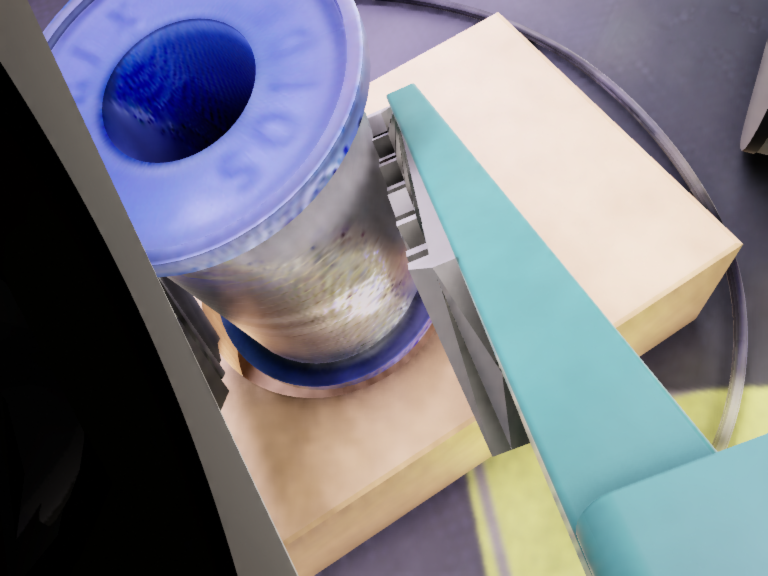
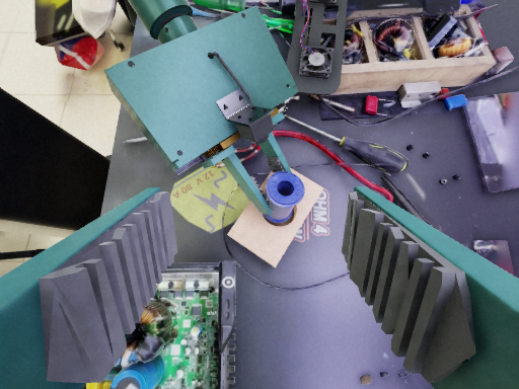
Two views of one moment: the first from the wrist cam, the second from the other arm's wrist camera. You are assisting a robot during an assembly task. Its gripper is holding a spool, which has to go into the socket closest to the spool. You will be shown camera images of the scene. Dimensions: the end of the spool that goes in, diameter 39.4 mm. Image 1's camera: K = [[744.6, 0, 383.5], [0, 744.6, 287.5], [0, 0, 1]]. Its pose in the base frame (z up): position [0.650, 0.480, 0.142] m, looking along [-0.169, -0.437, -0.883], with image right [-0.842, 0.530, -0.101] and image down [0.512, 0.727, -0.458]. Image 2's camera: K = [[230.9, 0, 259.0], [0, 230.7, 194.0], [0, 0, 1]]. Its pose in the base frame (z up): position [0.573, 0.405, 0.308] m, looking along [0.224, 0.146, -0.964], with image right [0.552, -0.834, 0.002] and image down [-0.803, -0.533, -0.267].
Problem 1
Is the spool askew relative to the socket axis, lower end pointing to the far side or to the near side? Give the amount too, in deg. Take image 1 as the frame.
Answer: Far side, 3°
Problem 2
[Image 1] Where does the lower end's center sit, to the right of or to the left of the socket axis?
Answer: Right
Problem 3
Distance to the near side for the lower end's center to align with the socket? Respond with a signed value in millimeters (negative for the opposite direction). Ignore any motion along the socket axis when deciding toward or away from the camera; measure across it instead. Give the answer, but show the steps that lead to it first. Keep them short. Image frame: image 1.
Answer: Image 1: lower end at (332, 273), socket at (324, 277)
Image 2: lower end at (277, 207), socket at (279, 208)
Let g be the gap along the axis, d the offset away from image 1's camera, and s the offset to the right in image 1
s ≈ 1.4 mm
In image 1 it looks 0.2 mm out along the axis: 0.5 g + 0.87 d - 0.01 s = 0.2
In image 2 it looks -2.6 mm across the axis (right is positive): 0.91 d - 0.4 s = -2.6
Solving: g = 4.3 mm, d = -2.2 mm
=> -2.2
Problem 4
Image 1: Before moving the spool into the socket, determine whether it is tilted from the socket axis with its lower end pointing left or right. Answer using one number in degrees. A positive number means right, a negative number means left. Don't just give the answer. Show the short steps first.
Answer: Lower end at (332, 273)
50 mm back along its center line: (185, 97)
If it were straight, that would be at (255, 50)
The difference has a component of 81.3 px left
At about 9.49 px/mm, that's 81.3 / 9.49 = 8.6 mm
Its tail end leans asin(8.6 / 50) = 10° that way, so its lower end points right
=> 10
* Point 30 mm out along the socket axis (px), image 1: (287, 174)
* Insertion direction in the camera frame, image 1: [0.10, 0.46, 0.88]
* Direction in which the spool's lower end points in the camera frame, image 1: [0.25, 0.35, 0.90]
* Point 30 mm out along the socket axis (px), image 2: (281, 203)
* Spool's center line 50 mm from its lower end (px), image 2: (285, 189)
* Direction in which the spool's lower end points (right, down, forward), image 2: [-0.09, 0.41, 0.91]
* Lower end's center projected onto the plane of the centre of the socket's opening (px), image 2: (277, 208)
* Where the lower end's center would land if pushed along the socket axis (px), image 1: (336, 285)
